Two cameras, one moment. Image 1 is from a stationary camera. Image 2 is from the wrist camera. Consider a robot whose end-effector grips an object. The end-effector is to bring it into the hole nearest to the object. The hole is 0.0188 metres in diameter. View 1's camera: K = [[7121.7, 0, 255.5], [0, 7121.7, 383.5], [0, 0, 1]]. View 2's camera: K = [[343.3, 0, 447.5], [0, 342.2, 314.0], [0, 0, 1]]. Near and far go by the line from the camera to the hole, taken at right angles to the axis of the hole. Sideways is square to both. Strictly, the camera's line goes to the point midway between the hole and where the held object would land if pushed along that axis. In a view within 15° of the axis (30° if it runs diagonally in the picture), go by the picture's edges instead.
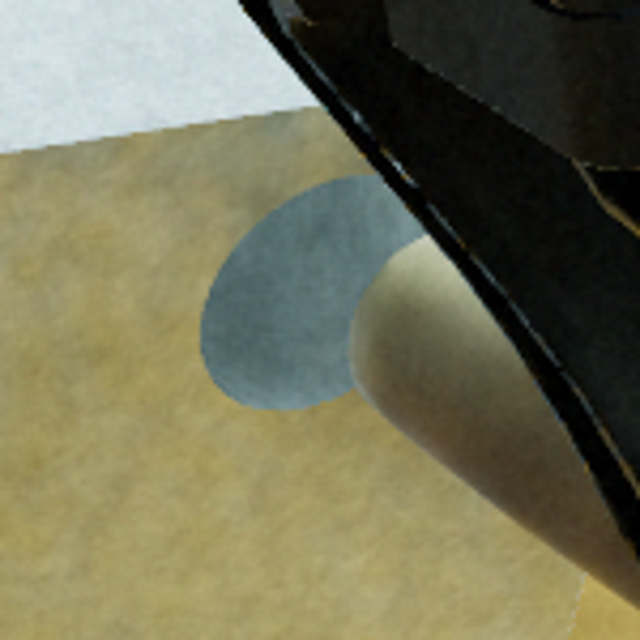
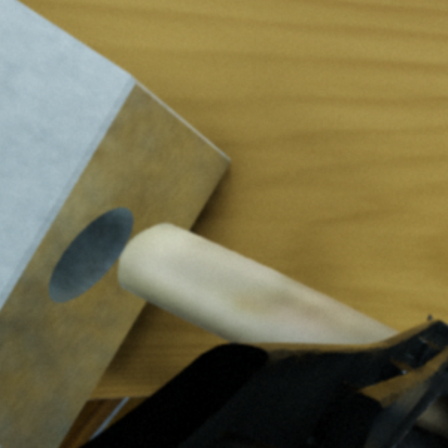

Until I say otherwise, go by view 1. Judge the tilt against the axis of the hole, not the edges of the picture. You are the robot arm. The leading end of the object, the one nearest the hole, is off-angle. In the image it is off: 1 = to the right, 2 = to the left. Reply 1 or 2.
2
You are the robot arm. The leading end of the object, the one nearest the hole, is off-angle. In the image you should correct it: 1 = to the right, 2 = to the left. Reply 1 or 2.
1
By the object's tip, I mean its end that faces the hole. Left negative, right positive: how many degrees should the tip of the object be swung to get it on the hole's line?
10°
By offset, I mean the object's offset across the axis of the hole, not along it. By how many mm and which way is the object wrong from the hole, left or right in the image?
3.7 mm right
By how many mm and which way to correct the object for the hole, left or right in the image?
3.7 mm left
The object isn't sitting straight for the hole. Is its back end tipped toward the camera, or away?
Toward
